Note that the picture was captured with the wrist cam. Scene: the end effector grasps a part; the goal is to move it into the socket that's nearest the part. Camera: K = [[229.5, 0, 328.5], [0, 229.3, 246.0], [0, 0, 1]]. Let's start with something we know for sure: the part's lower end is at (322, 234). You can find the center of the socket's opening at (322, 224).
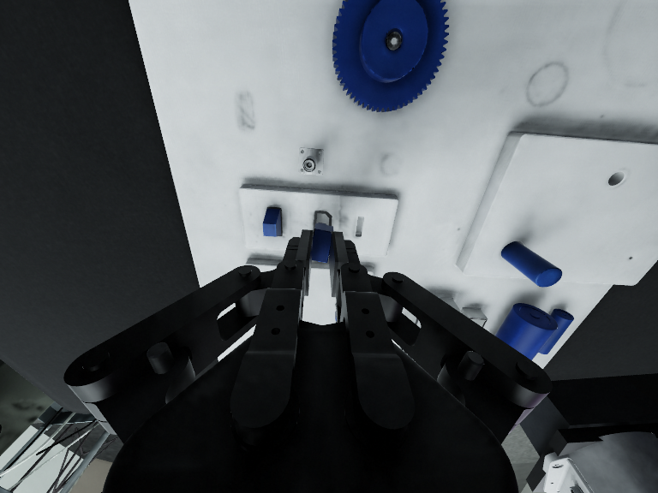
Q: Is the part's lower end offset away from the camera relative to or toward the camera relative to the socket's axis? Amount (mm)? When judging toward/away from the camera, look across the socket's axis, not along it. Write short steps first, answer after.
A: Leading end at (322, 234), socket at (322, 224)
Gap along the axis ≈ 12.8 mm
Pushed straight in, it lands at (322, 227)
Its miss has a component of 2.8 px away from the camera
Scale that way ≈ 1.19 px/mm
Offset = 2.8 / 1.19 = 2.4 mm
Final answer: Away, 2.4 mm
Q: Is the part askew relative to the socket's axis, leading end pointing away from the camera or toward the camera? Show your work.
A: If it were straight, the part would be seen about 26° from end-on
It's seen about 17° from end-on
Its back end leans 26 - 17 = 9° toward the camera, so its leading end points away from the camera
Final answer: Away
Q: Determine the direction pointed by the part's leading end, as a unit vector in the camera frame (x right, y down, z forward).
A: [0.00, -0.33, 0.94]
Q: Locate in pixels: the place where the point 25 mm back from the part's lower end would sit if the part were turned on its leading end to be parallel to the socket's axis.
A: (320, 252)
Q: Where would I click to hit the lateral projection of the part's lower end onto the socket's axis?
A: (322, 231)
